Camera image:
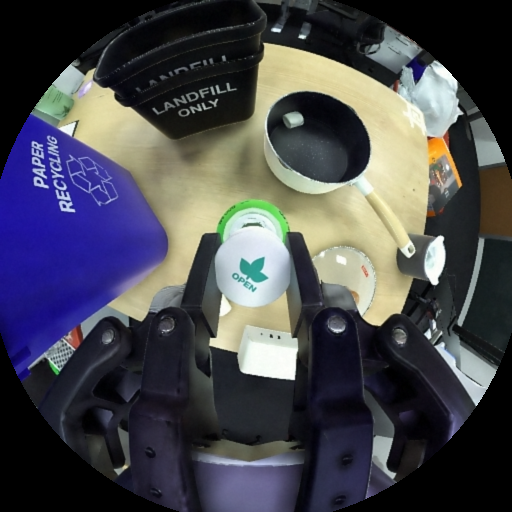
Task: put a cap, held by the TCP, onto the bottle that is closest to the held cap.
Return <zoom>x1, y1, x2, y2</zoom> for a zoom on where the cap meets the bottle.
<zoom>200, 180, 320, 300</zoom>
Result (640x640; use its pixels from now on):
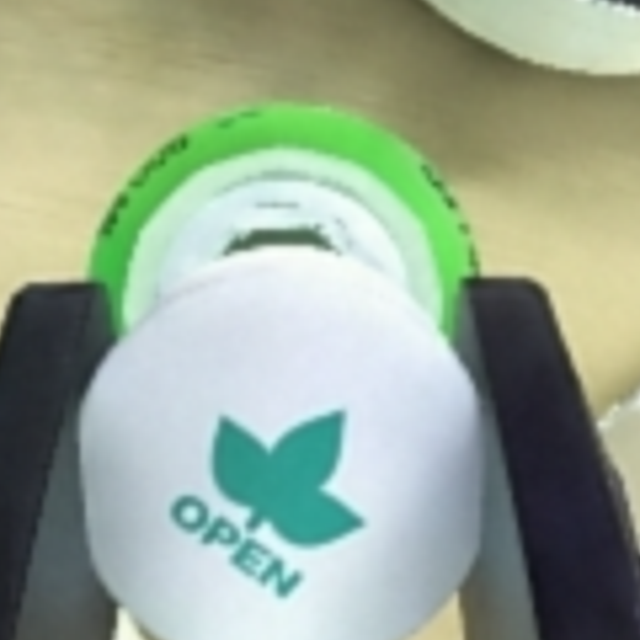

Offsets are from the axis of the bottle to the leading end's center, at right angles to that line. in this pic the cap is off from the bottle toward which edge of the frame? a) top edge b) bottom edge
b

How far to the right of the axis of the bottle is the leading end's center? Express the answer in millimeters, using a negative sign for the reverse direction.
+1

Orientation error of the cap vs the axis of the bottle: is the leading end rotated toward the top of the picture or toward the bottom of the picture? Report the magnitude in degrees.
up, 4°

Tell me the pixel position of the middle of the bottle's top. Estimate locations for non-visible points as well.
(280, 318)

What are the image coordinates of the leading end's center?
(286, 417)

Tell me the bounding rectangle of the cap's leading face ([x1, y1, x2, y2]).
[120, 246, 454, 575]

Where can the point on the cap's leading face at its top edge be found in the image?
(286, 245)

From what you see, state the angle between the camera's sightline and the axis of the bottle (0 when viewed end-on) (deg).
3°

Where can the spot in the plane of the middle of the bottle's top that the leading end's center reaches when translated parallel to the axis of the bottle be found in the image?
(288, 390)

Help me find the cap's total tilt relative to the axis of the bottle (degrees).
4°
